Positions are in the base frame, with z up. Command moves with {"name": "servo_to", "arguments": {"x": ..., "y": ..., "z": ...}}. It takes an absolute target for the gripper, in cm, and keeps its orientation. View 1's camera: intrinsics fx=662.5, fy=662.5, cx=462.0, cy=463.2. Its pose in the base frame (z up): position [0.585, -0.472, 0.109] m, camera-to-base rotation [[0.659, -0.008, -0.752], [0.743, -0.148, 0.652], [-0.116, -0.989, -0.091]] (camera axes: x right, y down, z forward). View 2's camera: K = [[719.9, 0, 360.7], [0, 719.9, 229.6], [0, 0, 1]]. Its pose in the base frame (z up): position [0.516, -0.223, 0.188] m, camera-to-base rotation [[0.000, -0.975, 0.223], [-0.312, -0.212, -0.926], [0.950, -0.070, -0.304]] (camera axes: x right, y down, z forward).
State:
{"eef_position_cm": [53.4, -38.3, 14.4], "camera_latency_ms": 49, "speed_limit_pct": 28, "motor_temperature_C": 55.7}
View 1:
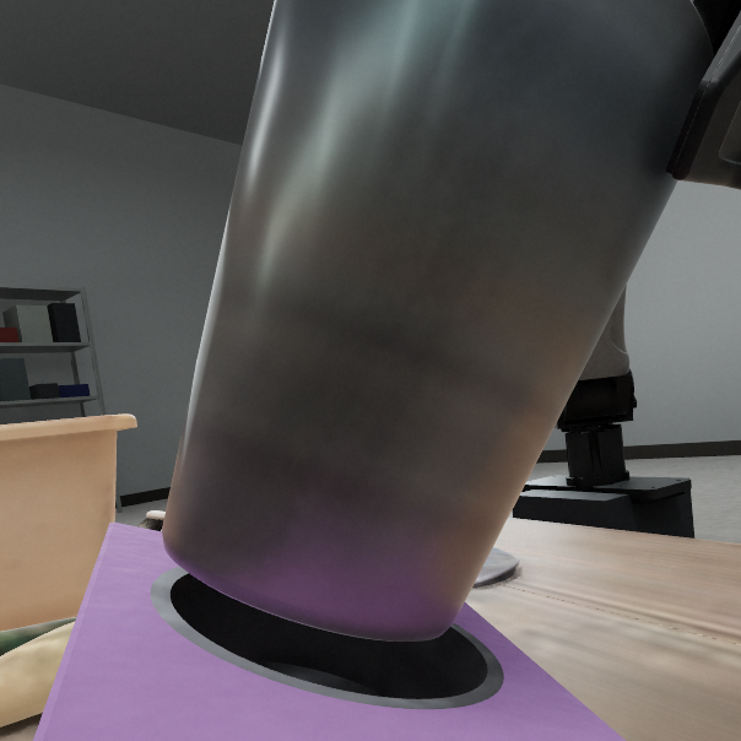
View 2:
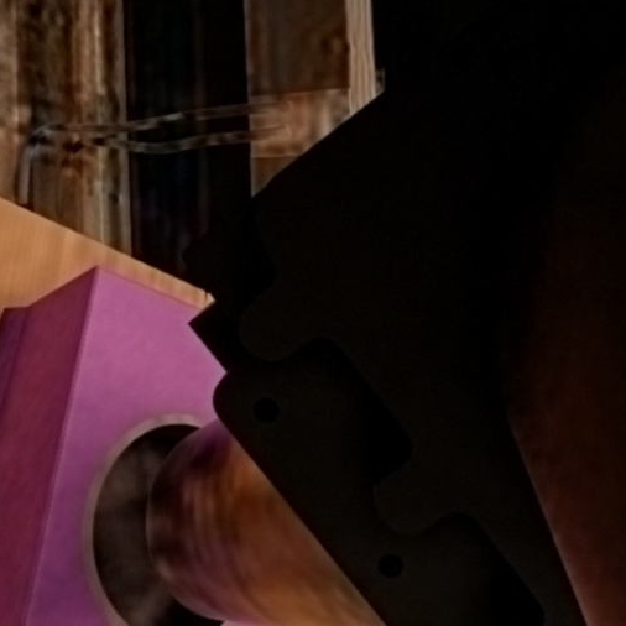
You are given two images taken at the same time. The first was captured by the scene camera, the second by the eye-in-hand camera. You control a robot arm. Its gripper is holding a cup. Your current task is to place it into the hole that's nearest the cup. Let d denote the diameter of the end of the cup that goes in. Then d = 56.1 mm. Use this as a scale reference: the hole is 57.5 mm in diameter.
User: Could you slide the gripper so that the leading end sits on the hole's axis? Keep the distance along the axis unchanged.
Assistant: {"name": "servo_to", "arguments": {"x": 53.4, "y": -37.6, "z": 14.1}}
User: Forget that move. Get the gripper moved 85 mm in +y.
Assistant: {"name": "servo_to", "arguments": {"x": 53.4, "y": -29.8, "z": 14.4}}
